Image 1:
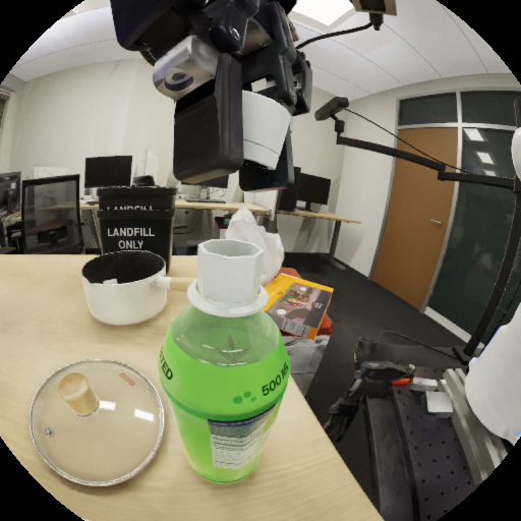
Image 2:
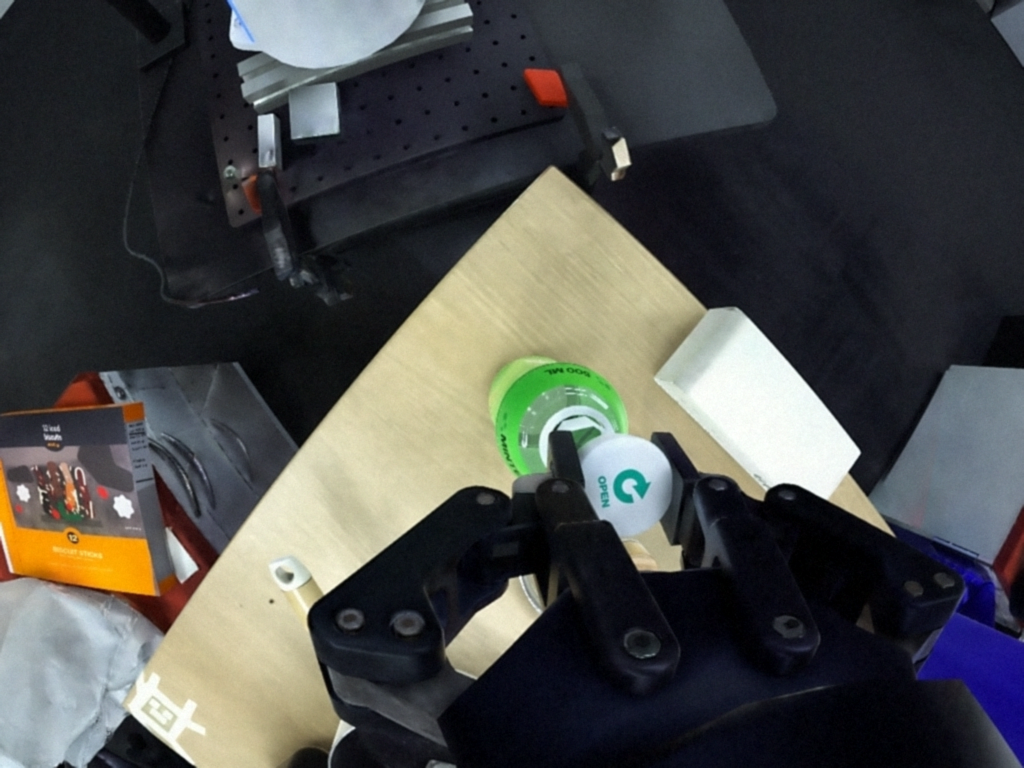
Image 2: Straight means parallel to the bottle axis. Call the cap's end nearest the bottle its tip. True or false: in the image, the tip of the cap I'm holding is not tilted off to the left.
True
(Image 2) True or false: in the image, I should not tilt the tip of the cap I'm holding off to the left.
False
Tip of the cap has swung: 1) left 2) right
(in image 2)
2
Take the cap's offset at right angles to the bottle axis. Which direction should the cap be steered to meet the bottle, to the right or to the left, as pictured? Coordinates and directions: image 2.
It should be steered to the left.
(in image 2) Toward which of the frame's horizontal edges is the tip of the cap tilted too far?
Toward the bottom edge
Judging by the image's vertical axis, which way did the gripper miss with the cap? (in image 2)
Down
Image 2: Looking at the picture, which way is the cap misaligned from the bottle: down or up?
Down
